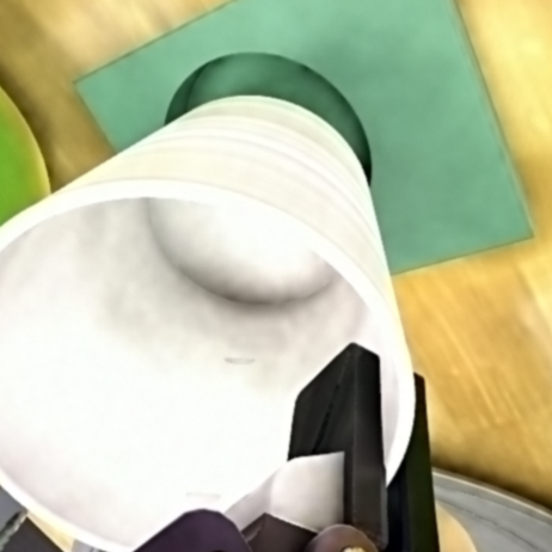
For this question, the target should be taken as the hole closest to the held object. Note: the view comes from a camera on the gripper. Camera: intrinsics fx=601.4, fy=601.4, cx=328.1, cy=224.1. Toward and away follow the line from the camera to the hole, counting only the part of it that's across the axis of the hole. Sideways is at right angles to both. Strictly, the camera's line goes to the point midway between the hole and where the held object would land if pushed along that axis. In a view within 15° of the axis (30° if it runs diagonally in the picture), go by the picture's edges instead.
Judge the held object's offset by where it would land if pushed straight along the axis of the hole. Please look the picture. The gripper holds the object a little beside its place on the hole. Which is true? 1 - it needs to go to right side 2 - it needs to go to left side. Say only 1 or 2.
2
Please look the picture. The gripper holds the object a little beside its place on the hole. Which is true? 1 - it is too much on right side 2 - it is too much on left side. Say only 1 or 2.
1
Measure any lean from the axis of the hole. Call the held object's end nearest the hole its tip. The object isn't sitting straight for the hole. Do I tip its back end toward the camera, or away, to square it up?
Away
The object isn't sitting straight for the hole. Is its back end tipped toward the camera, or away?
Toward
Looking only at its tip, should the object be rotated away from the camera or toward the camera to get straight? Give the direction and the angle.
Toward the camera, 12°
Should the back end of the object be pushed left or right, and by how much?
Left, 5°
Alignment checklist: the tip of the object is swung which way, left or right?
left
